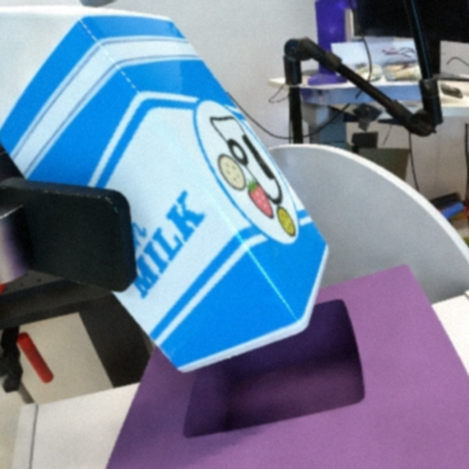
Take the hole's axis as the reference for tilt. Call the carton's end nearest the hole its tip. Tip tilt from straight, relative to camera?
7° toward the camera.

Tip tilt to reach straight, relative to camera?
7° away from the camera.

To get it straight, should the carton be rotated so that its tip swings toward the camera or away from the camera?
Away from the camera

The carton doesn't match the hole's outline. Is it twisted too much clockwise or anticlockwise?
clockwise

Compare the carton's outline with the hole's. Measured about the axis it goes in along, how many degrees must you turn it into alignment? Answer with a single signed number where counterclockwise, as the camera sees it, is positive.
+13 degrees

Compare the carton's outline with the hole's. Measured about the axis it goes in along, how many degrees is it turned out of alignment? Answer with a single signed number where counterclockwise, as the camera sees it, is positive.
-13 degrees

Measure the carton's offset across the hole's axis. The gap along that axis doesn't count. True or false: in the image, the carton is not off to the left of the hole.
True

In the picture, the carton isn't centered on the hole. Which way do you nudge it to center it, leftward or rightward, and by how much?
Leftward, 2.5 mm

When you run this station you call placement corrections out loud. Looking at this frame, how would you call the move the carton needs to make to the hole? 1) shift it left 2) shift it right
1

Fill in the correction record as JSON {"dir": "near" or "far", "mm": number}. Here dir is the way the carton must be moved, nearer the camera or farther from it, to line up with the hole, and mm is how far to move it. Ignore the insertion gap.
{"dir": "near", "mm": 7.5}

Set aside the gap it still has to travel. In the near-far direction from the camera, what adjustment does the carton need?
Move it nearer the camera.

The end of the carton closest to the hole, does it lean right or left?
It leans right.
